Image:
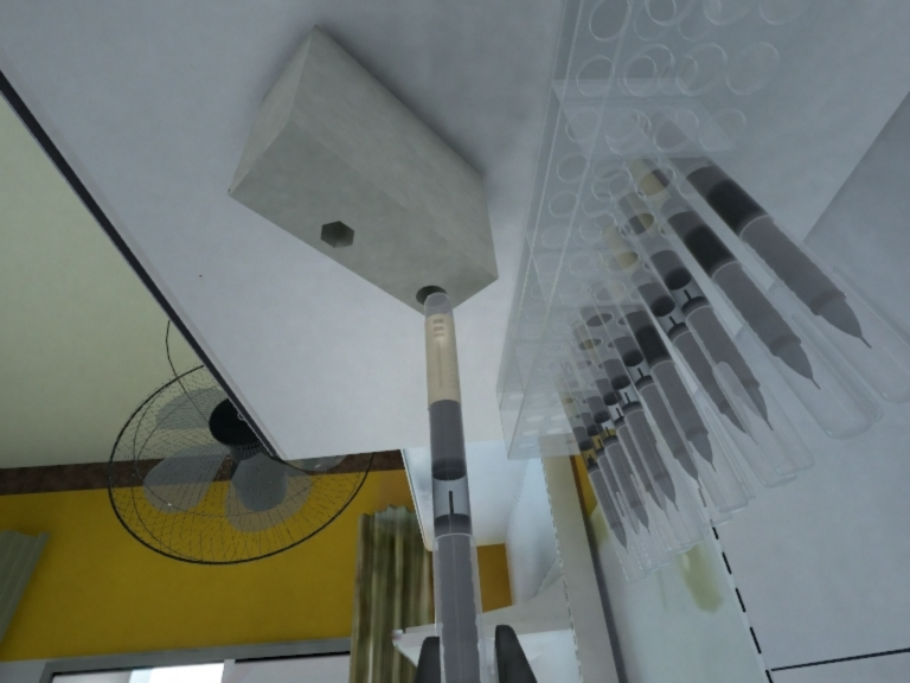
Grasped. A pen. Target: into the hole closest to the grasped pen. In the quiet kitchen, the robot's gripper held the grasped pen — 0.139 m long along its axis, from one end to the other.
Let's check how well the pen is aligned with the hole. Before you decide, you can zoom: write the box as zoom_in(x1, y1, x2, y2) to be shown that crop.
zoom_in(360, 220, 540, 400)
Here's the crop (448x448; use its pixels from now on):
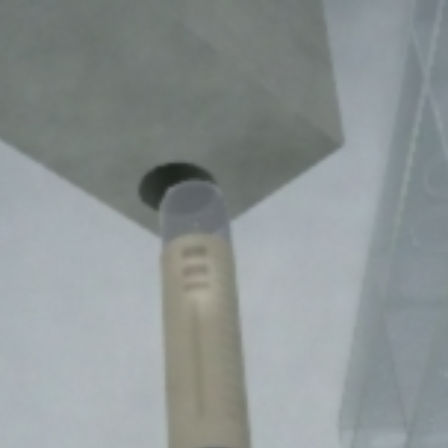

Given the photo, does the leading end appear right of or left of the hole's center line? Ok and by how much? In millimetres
2.2 mm right

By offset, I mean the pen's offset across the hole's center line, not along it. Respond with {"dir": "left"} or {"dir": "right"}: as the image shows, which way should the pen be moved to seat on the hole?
{"dir": "left"}

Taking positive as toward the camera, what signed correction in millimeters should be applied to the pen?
-8.2 mm

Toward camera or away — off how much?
8.2 mm toward the camera.
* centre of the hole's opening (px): [177, 190]
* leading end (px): [193, 196]
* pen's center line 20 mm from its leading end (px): [200, 310]
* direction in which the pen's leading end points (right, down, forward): [-0.07, -0.79, 0.60]
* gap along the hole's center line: 9.0 mm
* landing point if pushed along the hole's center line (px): [190, 150]
